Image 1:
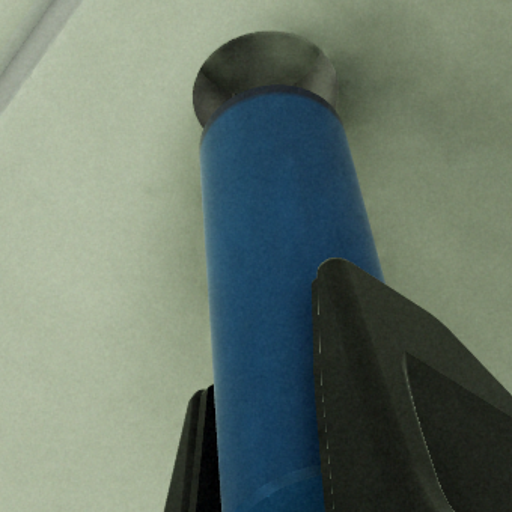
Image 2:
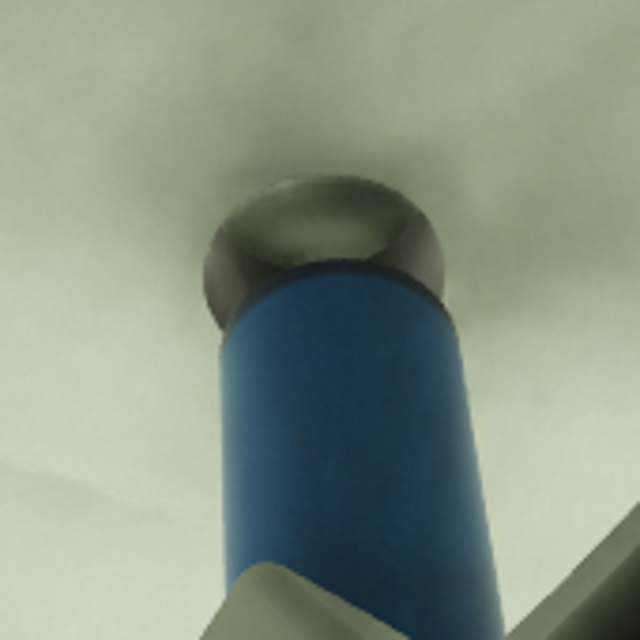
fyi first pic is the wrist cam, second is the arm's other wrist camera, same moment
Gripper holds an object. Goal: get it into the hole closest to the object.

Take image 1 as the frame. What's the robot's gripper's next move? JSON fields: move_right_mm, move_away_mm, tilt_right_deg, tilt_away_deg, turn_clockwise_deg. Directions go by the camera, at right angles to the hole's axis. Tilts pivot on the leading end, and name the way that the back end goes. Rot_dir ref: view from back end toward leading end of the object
{"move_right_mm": 0.1, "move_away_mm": -0.5, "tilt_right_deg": 0, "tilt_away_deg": 0, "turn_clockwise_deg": 0}
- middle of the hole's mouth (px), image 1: [266, 96]
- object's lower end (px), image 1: [272, 145]
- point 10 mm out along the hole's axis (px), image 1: [273, 145]
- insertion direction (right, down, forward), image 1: [-0.09, -0.59, 0.81]
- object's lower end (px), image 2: [339, 354]
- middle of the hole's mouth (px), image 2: [324, 278]
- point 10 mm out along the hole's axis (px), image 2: [331, 361]
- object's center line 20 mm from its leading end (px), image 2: [355, 545]
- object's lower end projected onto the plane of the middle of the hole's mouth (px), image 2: [331, 277]
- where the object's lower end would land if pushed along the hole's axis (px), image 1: [265, 100]

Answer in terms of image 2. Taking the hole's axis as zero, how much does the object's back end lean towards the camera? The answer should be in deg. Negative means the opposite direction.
0

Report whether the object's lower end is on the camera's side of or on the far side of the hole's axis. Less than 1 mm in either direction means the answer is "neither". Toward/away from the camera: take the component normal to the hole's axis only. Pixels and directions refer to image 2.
neither
